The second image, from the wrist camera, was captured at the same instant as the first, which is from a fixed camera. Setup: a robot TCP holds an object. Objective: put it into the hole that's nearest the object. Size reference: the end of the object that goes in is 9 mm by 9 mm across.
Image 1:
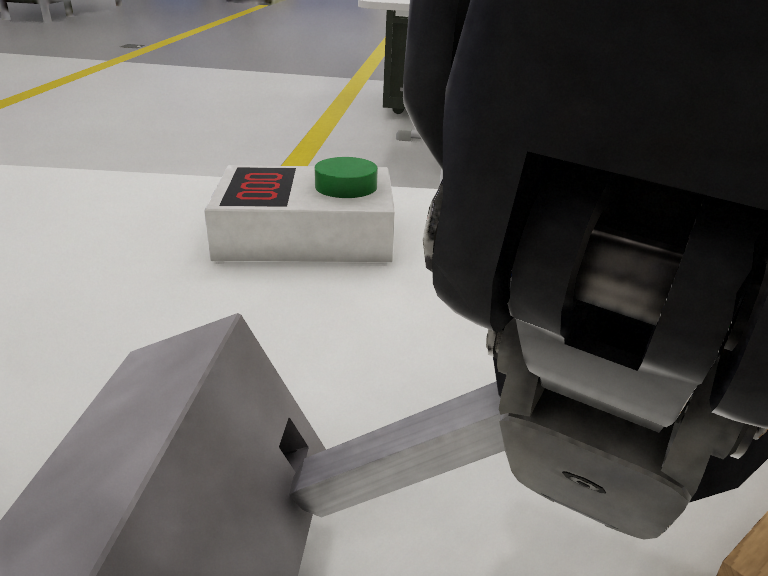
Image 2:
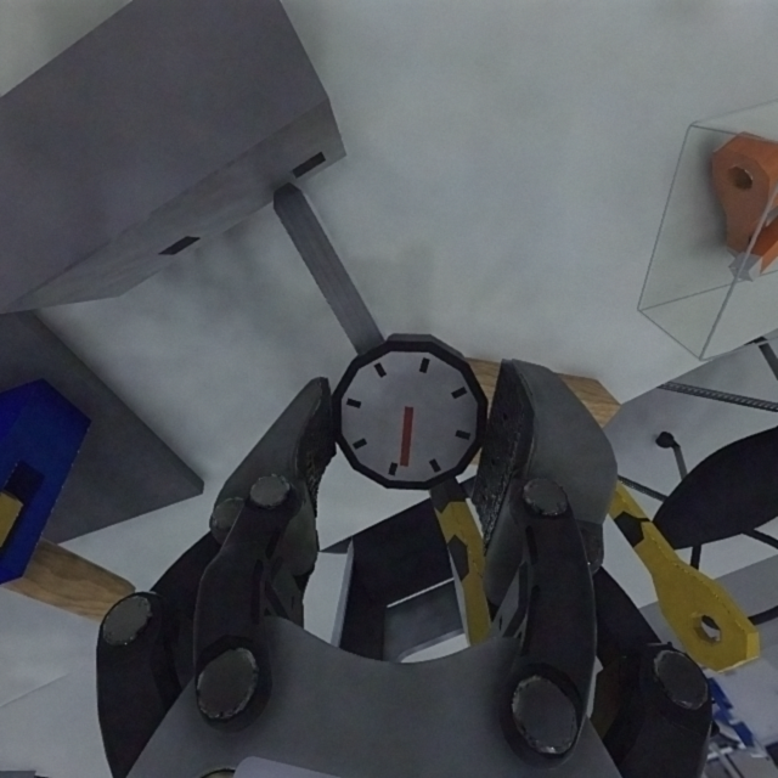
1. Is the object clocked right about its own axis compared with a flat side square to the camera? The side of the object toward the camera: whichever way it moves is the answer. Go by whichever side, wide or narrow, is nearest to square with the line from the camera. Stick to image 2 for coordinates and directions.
No
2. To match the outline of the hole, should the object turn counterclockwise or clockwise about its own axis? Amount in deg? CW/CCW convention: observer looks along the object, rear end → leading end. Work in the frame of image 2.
3 deg clockwise
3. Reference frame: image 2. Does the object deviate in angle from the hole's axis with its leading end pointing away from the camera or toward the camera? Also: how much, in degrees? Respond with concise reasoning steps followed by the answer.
If it were straight, the object would be seen about 77° from end-on
It's seen about 70° from end-on
Its rear end leans 77 - 70 = 7° toward the camera, so its leading end points away from the camera
=> 7 deg away
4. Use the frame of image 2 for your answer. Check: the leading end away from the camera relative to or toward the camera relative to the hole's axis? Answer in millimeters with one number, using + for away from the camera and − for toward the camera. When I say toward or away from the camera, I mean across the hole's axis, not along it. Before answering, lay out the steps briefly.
Image 2: leading end at (283, 188), hole at (308, 165)
Image 1: leading end at (297, 493), hole at (294, 447)
Let g be the gap along the axis, d the offset away from image 2's camera, and s the offset to the right in image 2
s ≈ -8.7 mm
In image 2 it looks 1.7 mm out along the axis: 0.97 g + 0.24 d + 0.01 s = 1.7
In image 1 it looks 9.3 mm across the axis (down is positive): 0.84 d - 0.54 s = 9.3
Solving: g = 0.5 mm, d = 5.5 mm
=> +5.5
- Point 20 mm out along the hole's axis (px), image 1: (377, 423)
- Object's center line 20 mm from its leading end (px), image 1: (379, 462)
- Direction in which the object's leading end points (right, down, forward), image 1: [-0.86, 0.41, 0.31]
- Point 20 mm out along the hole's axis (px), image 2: (346, 237)
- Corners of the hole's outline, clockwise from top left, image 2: (288, 171), (321, 151), (326, 160), (296, 179)
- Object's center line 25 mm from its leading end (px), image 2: (330, 270)
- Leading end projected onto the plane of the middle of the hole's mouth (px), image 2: (282, 187)
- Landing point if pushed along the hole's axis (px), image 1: (295, 494)
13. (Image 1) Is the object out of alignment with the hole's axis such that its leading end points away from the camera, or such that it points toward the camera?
Away
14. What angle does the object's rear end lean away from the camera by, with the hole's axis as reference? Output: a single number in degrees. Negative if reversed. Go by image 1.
-3
